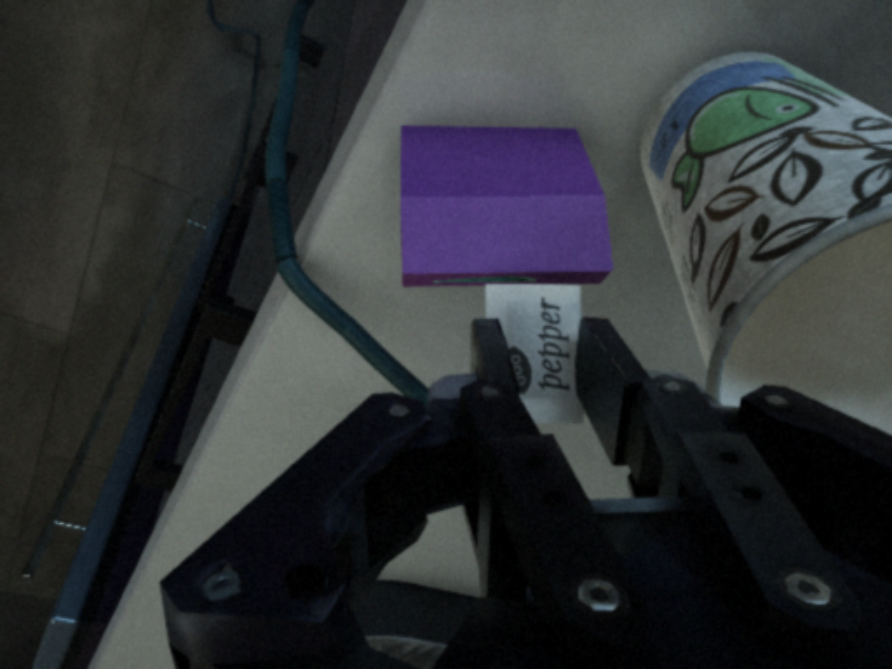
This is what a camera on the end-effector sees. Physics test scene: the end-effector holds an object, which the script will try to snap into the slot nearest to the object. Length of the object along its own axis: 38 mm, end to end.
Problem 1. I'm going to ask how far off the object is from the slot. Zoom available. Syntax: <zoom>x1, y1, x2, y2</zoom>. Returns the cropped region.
<zoom>400, 180, 720, 500</zoom>
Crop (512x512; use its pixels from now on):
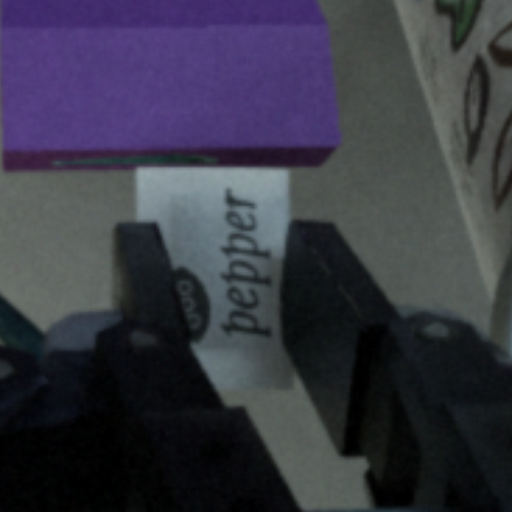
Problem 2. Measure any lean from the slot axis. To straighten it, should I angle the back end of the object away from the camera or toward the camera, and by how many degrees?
Toward the camera, 6.3 degrees
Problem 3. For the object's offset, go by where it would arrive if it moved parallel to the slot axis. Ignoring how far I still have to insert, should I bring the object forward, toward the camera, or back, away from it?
I should bring it back.
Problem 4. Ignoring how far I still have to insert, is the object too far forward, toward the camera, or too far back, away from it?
It's too far forward.
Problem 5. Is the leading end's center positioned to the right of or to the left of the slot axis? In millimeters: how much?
Right, 14.3 mm
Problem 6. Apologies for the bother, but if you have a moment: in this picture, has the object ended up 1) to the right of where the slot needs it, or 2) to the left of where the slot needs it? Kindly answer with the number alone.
1
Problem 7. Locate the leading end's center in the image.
(213, 167)
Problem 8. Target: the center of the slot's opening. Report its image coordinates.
(131, 159)
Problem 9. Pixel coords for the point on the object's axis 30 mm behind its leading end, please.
(216, 341)
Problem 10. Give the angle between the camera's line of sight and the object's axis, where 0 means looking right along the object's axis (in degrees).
77.5°
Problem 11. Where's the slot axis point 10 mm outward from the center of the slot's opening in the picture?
(134, 211)
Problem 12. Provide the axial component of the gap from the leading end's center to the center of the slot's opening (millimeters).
6.4 mm
